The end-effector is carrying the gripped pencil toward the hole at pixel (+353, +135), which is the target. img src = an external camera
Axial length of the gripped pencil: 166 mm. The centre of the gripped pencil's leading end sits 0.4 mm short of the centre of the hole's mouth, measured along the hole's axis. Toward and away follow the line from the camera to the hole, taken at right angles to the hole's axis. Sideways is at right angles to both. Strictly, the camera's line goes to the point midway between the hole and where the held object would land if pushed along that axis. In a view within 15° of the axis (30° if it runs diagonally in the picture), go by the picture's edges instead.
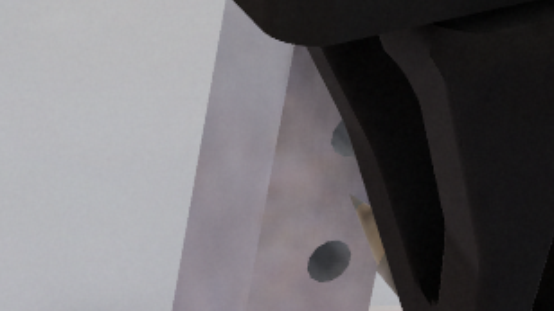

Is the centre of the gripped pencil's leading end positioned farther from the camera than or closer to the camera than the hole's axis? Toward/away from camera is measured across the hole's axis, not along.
Farther
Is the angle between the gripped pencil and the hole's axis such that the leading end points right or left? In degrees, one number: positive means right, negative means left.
+2
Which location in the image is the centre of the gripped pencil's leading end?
(348, 193)
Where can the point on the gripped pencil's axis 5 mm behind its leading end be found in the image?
(366, 213)
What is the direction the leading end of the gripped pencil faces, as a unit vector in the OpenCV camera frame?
[-0.38, -0.48, 0.79]
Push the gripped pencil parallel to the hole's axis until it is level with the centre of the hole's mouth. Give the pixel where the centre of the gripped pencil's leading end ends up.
(347, 191)
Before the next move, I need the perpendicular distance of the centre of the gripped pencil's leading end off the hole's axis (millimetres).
8.7 mm
